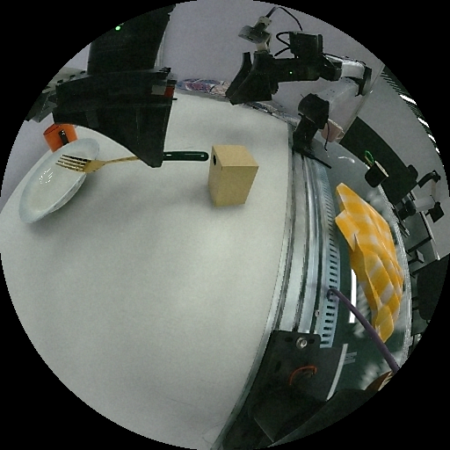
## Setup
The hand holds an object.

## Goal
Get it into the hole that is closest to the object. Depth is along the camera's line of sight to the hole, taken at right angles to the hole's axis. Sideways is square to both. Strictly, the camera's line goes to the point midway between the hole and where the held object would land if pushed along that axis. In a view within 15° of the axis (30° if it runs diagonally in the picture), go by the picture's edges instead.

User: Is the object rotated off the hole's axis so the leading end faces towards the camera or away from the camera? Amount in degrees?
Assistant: Away, 3°

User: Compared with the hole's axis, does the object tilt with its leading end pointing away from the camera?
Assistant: Yes

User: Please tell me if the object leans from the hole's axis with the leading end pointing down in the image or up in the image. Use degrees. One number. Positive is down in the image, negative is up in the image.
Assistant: 5

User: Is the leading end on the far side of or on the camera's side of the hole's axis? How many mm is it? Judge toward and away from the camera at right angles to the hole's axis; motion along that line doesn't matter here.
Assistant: Unclear from this view: probably between 17.0 mm to the camera's side and 4.0 mm to the far side. I'd look again from closer, or from another side.

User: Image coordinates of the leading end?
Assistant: [208, 156]

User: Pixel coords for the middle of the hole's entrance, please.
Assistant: [214, 160]

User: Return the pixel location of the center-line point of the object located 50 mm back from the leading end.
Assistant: [166, 156]

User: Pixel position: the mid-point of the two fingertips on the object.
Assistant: [148, 159]

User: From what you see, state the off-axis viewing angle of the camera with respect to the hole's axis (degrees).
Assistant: 76°

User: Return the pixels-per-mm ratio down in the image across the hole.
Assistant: 0.8

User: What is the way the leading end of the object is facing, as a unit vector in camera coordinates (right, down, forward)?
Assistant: [0.93, -0.08, 0.36]

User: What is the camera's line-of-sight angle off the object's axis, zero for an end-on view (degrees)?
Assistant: 75°

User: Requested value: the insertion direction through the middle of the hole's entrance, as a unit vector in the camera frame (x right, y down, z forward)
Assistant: [0.95, -0.14, 0.28]

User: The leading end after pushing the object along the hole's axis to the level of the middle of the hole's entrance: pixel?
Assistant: [215, 156]

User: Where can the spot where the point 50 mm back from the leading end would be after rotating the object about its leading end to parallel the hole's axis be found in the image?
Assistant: [166, 159]
